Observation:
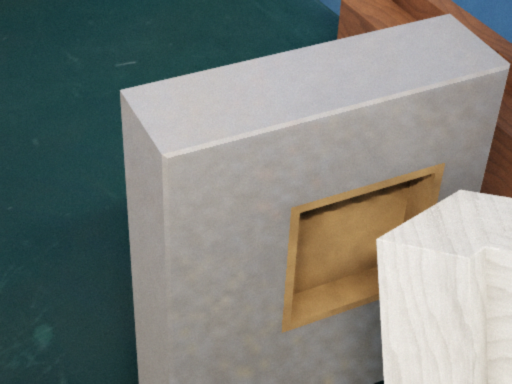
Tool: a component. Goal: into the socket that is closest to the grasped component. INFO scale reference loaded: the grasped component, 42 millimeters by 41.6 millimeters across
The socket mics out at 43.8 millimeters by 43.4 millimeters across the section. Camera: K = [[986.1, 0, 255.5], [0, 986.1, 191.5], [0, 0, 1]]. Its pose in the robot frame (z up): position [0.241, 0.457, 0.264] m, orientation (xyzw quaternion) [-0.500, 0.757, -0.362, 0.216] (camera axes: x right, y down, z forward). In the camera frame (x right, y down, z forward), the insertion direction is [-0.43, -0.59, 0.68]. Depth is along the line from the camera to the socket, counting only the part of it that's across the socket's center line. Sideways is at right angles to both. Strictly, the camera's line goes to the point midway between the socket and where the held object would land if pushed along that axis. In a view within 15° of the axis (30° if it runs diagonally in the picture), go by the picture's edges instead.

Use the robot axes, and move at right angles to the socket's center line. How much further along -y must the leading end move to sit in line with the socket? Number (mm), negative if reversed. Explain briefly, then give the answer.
Move right ≈ -6.9 mm, along [0.03, -0.84, 0.55]
Move to the far side ≈ 4.2 mm, along [0.02, -0.55, -0.84]
y: -6.9 × -0.84 + 4.2 × -0.55 = 3.5 mm
Answer: -3.5

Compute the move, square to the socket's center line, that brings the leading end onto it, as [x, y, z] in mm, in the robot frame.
[-0.1, 3.5, -7.3]

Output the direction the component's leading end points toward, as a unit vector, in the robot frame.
[0.83, 0.45, -0.33]

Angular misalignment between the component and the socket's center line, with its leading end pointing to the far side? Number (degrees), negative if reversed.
3

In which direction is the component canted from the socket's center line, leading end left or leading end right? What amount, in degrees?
Left, 32°

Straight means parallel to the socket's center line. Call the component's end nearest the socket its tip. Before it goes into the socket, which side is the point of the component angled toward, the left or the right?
It's angled toward the left.

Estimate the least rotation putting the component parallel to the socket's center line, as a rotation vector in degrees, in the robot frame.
[1, -20, -25]

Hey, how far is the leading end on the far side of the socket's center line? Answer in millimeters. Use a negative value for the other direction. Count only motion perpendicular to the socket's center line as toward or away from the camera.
-4.2

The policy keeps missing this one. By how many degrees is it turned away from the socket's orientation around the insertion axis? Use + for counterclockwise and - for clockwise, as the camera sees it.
-8°

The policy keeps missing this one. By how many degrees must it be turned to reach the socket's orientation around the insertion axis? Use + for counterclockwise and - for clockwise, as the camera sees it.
8°
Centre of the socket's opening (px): (361, 249)
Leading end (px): (422, 285)
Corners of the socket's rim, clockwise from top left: (299, 213), (435, 172), (414, 281), (290, 323)
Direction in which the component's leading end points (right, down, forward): [-0.76, -0.14, 0.64]
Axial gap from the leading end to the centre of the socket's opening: 25.1 mm
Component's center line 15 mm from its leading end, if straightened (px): (454, 324)
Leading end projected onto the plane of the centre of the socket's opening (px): (374, 228)
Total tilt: 32°
